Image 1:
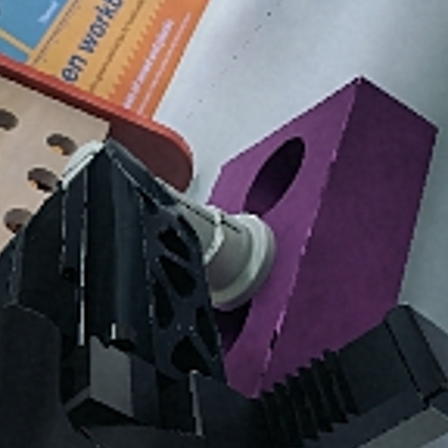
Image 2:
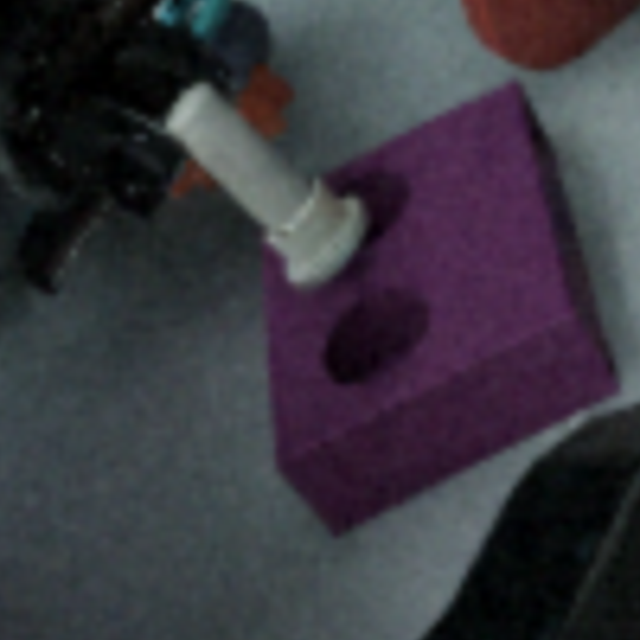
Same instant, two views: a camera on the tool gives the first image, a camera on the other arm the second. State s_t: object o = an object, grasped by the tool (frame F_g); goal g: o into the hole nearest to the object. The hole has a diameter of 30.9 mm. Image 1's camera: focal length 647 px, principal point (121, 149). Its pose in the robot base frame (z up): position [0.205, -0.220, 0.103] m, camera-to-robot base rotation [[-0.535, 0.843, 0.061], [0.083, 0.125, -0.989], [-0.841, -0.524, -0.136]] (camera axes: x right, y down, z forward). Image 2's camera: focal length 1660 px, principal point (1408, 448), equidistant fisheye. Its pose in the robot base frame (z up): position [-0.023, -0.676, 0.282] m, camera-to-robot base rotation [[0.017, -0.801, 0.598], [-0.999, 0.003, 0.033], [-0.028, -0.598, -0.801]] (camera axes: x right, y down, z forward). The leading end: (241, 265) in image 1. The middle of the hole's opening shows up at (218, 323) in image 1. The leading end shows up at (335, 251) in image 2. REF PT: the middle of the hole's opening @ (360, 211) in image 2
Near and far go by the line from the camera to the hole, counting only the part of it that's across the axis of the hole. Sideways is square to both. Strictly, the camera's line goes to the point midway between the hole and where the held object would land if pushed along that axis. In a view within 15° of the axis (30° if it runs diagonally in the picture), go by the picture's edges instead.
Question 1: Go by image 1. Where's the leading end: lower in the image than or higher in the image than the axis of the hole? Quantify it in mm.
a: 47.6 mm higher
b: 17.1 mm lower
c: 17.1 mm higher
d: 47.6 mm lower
c
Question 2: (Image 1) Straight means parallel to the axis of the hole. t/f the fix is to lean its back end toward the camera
false
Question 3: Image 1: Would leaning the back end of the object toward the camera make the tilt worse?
Yes
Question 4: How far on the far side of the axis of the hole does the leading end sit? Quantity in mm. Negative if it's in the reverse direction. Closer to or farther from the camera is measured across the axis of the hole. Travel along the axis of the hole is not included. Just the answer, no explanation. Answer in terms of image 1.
-1.0
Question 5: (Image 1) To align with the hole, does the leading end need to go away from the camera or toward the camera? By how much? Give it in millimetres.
away, 1.0 mm
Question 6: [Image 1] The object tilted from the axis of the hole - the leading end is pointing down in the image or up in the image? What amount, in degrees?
up, 0.7°
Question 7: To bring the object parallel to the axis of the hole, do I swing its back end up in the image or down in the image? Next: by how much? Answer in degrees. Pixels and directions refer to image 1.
up, 0.7°
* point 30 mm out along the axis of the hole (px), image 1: (129, 270)
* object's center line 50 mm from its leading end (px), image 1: (103, 181)
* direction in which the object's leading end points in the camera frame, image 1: [0.76, 0.50, 0.41]
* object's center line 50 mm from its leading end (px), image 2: (206, 125)
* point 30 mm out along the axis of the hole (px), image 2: (310, 129)
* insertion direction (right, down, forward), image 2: [0.03, 0.60, 0.80]
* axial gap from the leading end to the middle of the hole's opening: 3.0 mm
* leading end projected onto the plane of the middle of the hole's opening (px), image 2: (340, 259)
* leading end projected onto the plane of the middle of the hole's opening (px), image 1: (249, 270)
